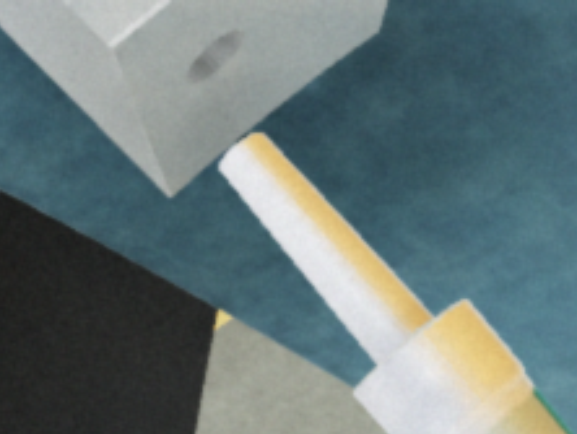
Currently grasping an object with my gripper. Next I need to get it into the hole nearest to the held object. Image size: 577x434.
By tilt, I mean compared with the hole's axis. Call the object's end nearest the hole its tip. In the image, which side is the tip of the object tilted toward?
Right
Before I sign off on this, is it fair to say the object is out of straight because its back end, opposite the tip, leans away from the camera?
No
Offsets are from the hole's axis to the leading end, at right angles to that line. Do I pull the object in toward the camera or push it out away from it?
Push it out away from the camera, 4 mm.
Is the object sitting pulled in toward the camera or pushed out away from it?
Pulled in toward the camera, 4 mm.
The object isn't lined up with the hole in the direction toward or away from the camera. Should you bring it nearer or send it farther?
Farther
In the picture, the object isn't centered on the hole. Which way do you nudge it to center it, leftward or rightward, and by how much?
Rightward, 5 mm
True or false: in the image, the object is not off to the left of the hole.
False
